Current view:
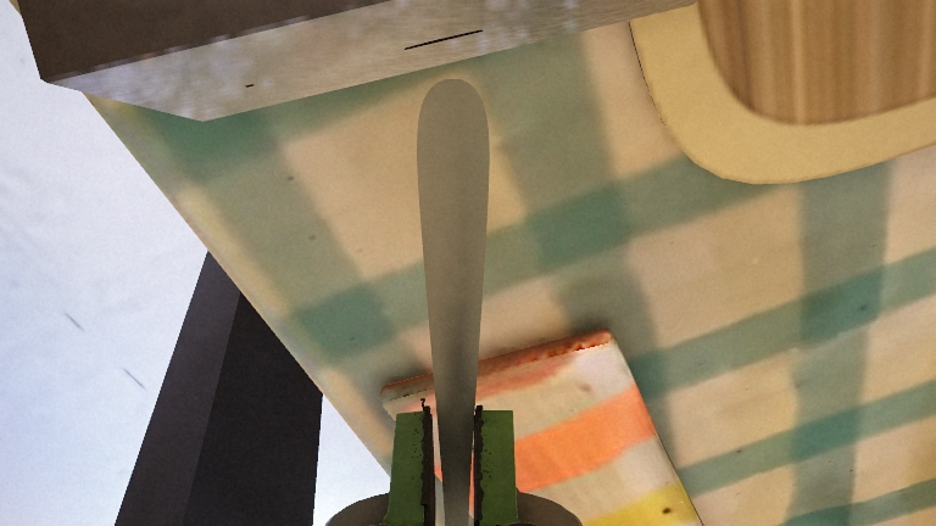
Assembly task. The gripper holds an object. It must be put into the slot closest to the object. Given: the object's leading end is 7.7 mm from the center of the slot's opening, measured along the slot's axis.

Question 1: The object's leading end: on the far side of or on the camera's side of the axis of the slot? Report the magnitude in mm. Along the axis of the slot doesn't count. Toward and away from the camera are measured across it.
2.6 mm to the far side
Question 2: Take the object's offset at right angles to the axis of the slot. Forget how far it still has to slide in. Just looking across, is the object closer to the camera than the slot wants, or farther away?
farther away
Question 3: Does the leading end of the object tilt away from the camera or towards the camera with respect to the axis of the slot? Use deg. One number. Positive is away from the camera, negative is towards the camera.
-6
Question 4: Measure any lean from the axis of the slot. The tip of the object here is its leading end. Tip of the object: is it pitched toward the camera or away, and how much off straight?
Toward, 6°
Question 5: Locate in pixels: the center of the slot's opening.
(443, 39)
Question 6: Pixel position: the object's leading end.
(452, 79)
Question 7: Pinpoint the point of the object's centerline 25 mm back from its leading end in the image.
(453, 198)
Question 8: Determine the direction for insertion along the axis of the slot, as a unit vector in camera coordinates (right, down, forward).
[-0.23, -0.97, -0.11]
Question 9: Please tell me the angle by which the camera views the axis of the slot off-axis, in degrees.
78
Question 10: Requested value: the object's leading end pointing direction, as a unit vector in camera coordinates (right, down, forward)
[-0.01, -0.98, -0.21]
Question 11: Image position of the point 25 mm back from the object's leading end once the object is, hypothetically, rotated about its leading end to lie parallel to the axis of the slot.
(479, 196)
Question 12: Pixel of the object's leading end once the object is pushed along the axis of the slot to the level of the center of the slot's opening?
(443, 42)
